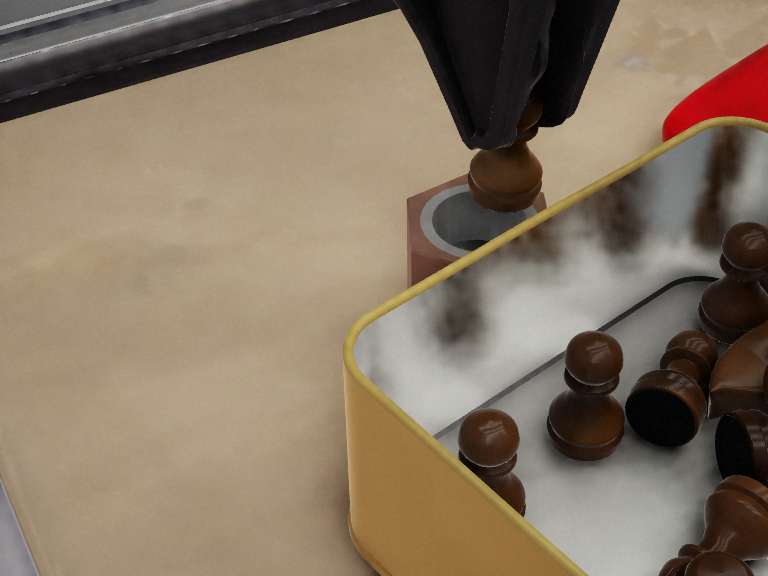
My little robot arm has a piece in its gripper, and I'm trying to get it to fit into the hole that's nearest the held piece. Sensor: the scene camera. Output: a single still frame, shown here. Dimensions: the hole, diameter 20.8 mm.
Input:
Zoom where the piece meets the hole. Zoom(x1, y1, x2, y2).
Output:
zoom(420, 100, 630, 310)
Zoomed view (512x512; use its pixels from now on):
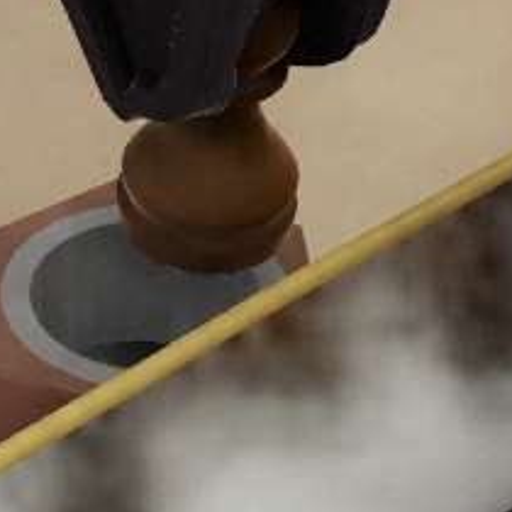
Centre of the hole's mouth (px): x=145, y=293
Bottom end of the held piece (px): x=203, y=223
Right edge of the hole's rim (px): x=261, y=298
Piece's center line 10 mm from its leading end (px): x=214, y=137
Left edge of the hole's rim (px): x=28, y=288
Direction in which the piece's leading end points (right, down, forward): [-0.03, 0.71, 0.71]
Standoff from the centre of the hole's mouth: 3.8 mm
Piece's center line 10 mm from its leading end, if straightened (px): x=208, y=134
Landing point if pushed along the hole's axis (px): x=201, y=256
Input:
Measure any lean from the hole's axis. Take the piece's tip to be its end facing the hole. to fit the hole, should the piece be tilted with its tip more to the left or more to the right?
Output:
right
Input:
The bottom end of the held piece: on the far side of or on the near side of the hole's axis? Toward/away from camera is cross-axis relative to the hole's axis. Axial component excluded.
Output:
Far side
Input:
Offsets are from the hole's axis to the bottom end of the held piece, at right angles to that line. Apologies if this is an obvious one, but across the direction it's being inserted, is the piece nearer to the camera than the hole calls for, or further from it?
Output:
further
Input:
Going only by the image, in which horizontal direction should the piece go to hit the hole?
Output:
Leftward
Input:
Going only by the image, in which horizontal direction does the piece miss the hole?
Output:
Rightward
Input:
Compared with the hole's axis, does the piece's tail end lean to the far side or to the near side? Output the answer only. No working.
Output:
Near side
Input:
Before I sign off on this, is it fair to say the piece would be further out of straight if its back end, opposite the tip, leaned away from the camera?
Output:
No
